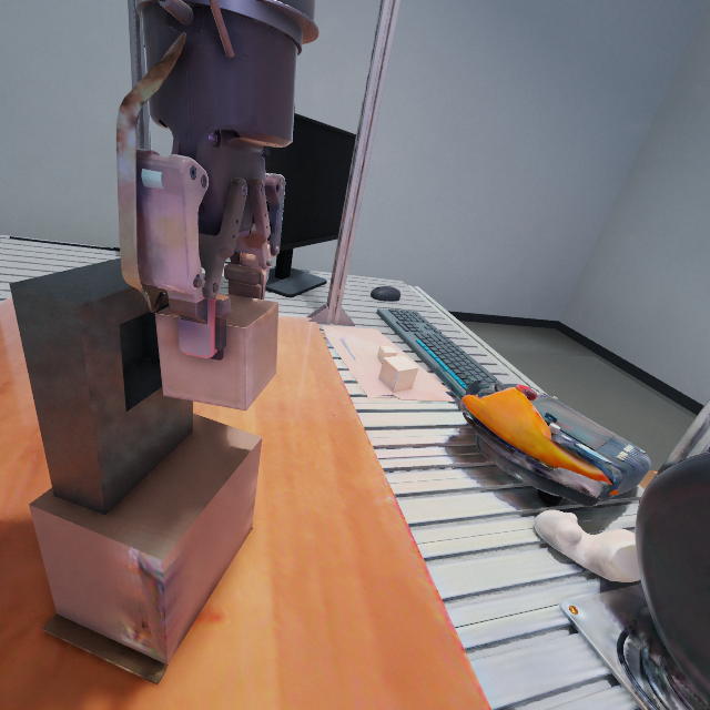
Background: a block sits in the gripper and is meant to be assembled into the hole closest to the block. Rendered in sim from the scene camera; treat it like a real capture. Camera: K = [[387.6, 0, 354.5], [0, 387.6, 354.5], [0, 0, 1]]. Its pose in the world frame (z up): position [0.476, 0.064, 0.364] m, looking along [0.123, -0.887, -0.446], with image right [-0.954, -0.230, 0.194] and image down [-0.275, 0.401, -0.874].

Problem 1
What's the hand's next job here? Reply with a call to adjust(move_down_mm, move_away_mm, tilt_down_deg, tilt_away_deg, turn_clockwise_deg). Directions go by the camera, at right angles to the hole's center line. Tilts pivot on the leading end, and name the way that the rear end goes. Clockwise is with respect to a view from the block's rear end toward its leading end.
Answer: adjust(12.3, -15.1, 7, -1, -2)

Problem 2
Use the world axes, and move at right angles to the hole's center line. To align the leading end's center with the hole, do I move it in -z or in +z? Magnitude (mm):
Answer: -z, 2.0 mm

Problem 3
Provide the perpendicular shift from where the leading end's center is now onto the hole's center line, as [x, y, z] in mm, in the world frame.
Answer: [0.0, 19.4, -2.0]

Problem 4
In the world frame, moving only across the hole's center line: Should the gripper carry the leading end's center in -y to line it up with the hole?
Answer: No

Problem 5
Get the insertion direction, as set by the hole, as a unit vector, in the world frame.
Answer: [1.00, 0.00, 0.00]

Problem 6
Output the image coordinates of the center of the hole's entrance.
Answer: (157, 351)

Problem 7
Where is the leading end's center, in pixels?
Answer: (184, 340)

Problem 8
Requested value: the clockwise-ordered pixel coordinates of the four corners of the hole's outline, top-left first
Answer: (119, 324), (185, 296), (185, 370), (126, 412)

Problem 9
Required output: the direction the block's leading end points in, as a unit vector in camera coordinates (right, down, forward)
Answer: [-0.98, -0.16, 0.10]

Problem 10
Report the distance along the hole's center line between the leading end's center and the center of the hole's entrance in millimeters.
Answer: 6.6 mm

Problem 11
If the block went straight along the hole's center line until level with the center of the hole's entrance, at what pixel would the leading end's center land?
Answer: (175, 337)

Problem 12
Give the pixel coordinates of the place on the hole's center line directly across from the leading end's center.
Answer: (166, 353)
